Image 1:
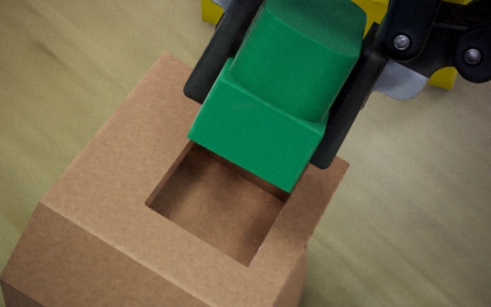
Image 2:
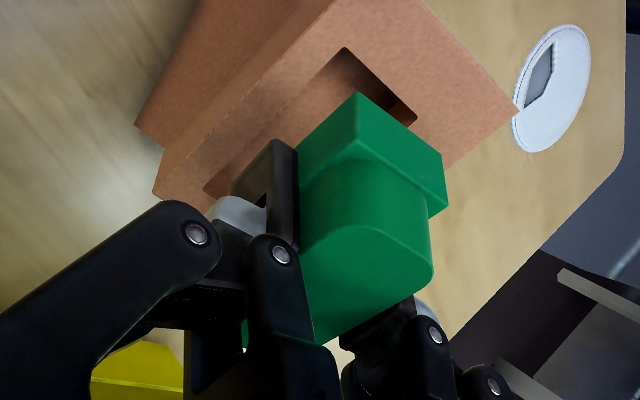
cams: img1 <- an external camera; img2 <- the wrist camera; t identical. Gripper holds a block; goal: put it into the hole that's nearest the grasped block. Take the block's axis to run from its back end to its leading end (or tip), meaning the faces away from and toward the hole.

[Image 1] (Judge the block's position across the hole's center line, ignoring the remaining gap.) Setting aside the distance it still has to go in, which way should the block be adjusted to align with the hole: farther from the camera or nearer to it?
Farther
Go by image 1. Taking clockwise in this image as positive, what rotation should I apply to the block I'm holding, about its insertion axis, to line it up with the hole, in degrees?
+5.0°
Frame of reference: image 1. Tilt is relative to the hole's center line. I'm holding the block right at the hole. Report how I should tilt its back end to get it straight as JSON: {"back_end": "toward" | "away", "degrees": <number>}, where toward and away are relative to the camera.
{"back_end": "toward", "degrees": 12.7}
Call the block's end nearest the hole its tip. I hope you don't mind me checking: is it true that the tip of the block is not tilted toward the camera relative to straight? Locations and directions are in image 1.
No
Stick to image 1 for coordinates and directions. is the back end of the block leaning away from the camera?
yes
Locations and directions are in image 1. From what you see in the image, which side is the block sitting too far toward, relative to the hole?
The left
